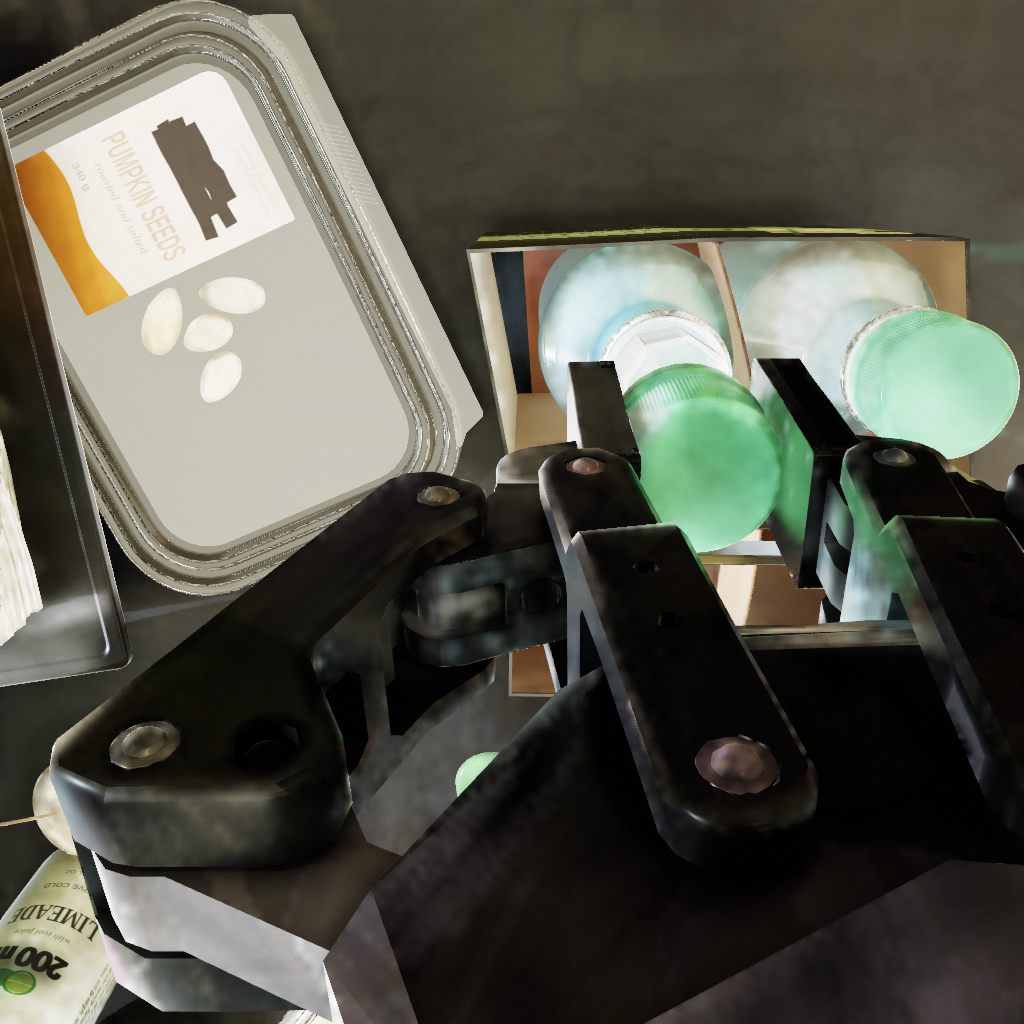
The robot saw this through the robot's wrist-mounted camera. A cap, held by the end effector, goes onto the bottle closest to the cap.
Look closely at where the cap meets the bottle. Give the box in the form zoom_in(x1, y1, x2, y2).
zoom_in(520, 260, 800, 540)
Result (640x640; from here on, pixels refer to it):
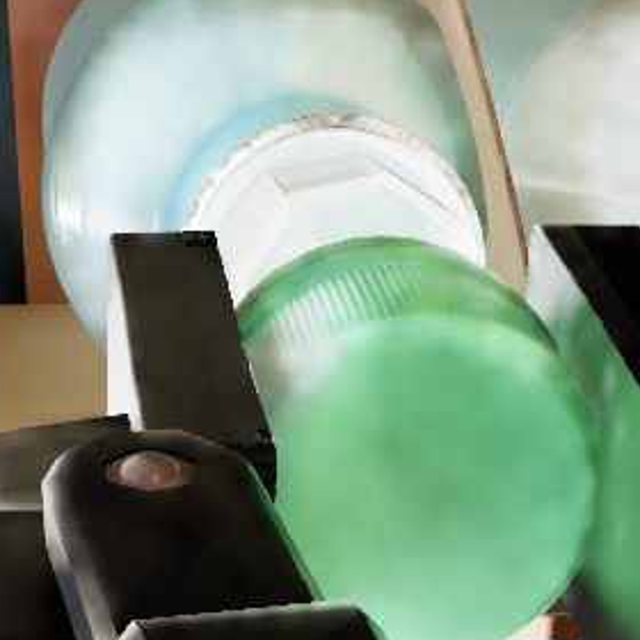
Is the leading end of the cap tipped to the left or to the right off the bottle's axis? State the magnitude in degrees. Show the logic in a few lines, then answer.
Leading end at [370, 401]
10 mm back along its center line: [393, 452]
If it were straight, that would be at [390, 433]
The difference has a component of 4.4 px to the right
At about 14.77 px/mm, that's 4.4 / 14.77 = 0.3 mm
Its tail end leans asin(0.3 / 10) = 2° that way, so its leading end points to the left
=> left, 2 degrees
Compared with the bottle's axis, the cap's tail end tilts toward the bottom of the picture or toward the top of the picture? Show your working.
Leading end at [370, 401]
10 mm back along its center line: [393, 452]
If it were straight, that would be at [390, 433]
The difference has a component of 19.4 px toward the bottom of the picture
At about 14.36 px/mm, that's 19.4 / 14.36 = 1.4 mm
Its tail end leans asin(1.4 / 10) = 8° that way, so its leading end points toward the top of the picture
=> down
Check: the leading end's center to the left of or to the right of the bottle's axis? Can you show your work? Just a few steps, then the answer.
Leading end at [370, 401], bottle at [358, 305]
Gap along the axis ≈ 17.6 mm
Pushed straight on, it lands at [338, 353]
Its miss has a component of 17.8 px to the left
Scale that way ≈ 12.71 px/mm
Offset = 17.8 / 12.71 = 1.4 mm
=> left
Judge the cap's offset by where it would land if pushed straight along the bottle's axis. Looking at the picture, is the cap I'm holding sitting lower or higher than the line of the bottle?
lower
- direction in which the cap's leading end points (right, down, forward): [-0.01, -0.42, 0.91]
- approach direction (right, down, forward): [0.02, -0.29, 0.96]
